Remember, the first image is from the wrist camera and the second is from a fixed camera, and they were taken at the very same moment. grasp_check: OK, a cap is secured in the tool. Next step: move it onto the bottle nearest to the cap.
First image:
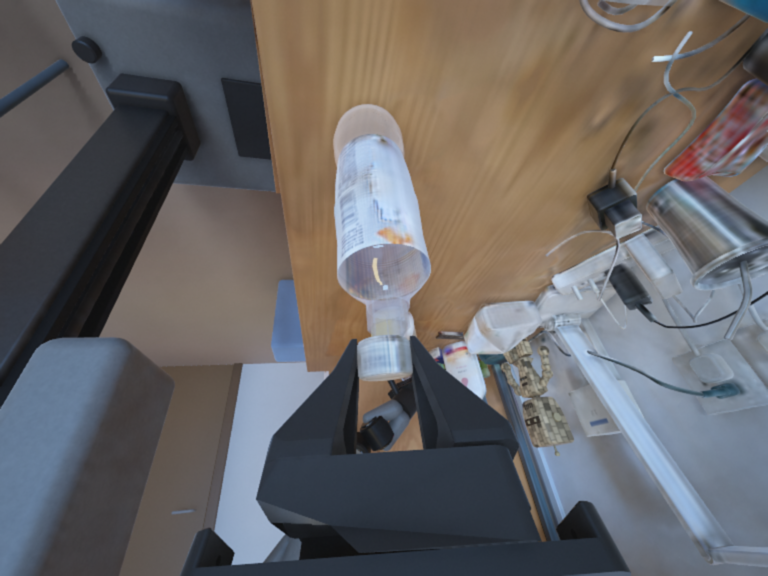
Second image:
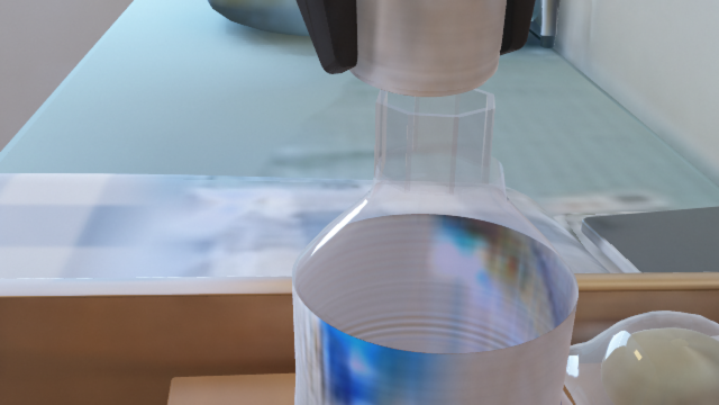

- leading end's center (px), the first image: (382, 341)
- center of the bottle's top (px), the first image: (389, 329)
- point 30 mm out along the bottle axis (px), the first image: (395, 382)
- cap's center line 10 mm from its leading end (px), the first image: (384, 359)
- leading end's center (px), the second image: (418, 66)
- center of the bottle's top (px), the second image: (436, 98)
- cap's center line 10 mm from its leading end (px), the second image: (422, 16)
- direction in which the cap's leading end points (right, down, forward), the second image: [-0.05, 0.83, 0.55]
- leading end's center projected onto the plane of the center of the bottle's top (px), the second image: (416, 100)
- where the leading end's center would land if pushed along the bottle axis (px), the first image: (381, 330)
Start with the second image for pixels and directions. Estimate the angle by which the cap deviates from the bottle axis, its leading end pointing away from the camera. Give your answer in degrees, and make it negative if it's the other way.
9
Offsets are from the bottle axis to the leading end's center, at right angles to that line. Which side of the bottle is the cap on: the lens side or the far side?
the lens side
